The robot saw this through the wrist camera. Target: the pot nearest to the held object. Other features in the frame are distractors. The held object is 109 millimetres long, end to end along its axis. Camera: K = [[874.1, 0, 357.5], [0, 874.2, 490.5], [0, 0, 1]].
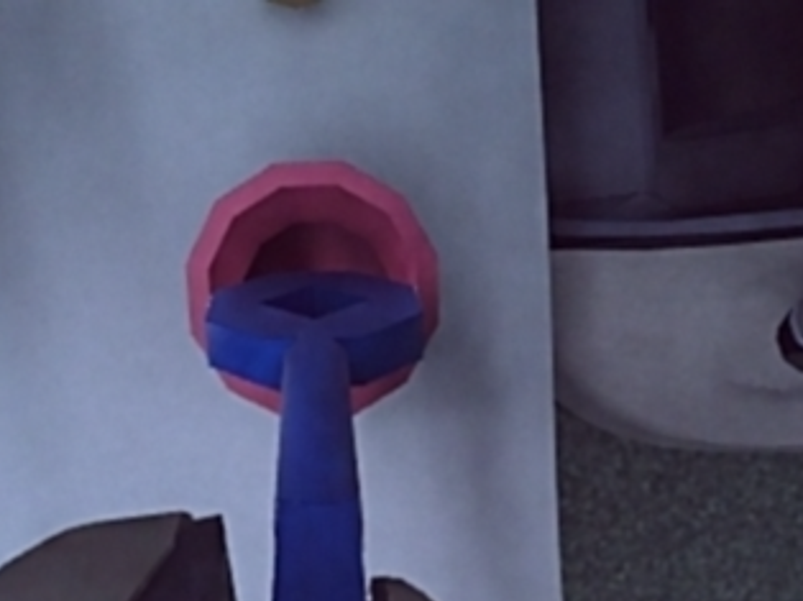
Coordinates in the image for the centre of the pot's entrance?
(314, 293)
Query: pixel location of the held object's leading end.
(314, 293)
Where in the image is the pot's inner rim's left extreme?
(207, 293)
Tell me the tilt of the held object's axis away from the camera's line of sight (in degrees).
17 degrees
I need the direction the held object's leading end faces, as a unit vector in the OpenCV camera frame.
[-0.05, -0.50, 0.86]
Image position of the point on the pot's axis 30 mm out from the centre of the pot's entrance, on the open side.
(311, 292)
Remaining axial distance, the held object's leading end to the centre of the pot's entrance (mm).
Unclear from nearly end-on: about 1 to 18 mm. A look from the side would settle it.
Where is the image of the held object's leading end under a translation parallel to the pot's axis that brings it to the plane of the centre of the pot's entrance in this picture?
(314, 293)
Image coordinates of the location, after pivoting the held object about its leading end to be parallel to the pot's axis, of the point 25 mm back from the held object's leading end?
(312, 291)
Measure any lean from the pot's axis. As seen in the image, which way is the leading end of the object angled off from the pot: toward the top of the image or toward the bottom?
top
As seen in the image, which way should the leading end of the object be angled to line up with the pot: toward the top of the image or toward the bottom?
bottom
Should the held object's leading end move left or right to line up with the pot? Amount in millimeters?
Left, 0.1 mm
